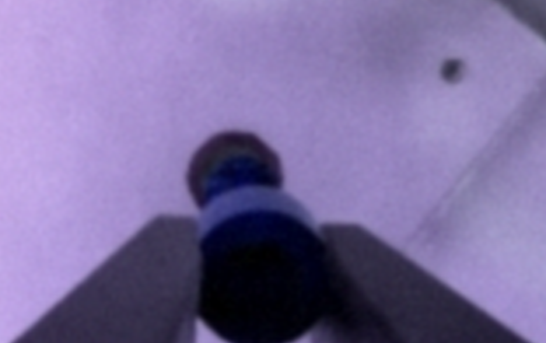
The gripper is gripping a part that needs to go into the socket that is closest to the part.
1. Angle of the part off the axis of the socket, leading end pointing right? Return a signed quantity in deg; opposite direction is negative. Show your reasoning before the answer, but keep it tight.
Leading end at [242, 190]
20 mm back along its center line: [254, 250]
If it were straight, that would be at [256, 252]
The difference has a component of 0.9 px left
At about 10.49 px/mm, that's 0.9 / 10.49 = 0.1 mm
Its rear end leans asin(0.1 / 20) = 0° that way
Answer: 0

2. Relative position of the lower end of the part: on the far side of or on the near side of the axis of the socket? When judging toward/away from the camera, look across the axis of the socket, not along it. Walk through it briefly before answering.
Leading end at [242, 190], socket at [235, 179]
Gap along the axis ≈ 20.3 mm
Pushed straight in, it lands at [232, 144]
Its miss has a component of 34.9 px to the near side
Scale that way ≈ 7.41 px/mm
Offset = 34.9 / 7.41 = 4.7 mm
Answer: near side
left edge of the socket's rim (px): [202, 185]
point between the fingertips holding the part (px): [241, 272]
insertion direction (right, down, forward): [0.00, -0.11, 0.99]
